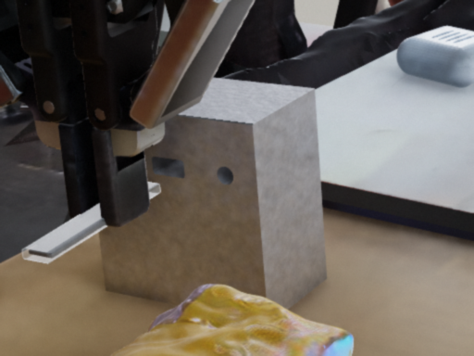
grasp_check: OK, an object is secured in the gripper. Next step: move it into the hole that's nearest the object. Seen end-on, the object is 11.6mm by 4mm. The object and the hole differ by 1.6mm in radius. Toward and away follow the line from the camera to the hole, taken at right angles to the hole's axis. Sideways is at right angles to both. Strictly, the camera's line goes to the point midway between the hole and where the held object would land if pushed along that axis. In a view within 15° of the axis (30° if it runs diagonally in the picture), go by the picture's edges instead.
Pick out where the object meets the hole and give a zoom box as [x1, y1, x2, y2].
[70, 100, 210, 240]
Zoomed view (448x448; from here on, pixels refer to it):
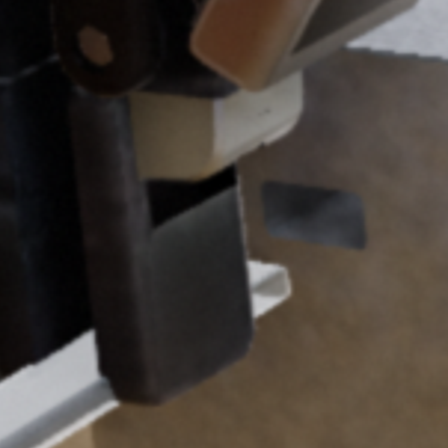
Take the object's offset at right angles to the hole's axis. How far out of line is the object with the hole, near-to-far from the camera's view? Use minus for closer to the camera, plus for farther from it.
+3.6 mm
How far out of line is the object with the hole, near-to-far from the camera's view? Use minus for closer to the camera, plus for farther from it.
+3.6 mm
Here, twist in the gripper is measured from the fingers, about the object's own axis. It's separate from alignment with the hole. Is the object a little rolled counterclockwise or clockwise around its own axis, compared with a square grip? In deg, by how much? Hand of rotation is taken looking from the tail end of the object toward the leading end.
Clockwise, 1°
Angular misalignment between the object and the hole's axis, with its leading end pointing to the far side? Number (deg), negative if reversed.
0
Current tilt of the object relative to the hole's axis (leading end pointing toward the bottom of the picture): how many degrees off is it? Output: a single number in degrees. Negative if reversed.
-1
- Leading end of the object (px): [250, 274]
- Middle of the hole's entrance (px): [313, 215]
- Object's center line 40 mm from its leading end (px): [47, 400]
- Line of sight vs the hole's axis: 41°
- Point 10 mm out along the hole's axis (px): [265, 243]
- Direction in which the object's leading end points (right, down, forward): [0.52, -0.35, 0.78]
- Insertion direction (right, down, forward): [0.53, -0.33, 0.78]
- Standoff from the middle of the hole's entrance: 0.0110 m
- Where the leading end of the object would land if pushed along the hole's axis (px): [303, 243]
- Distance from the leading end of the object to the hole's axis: 0.0043 m
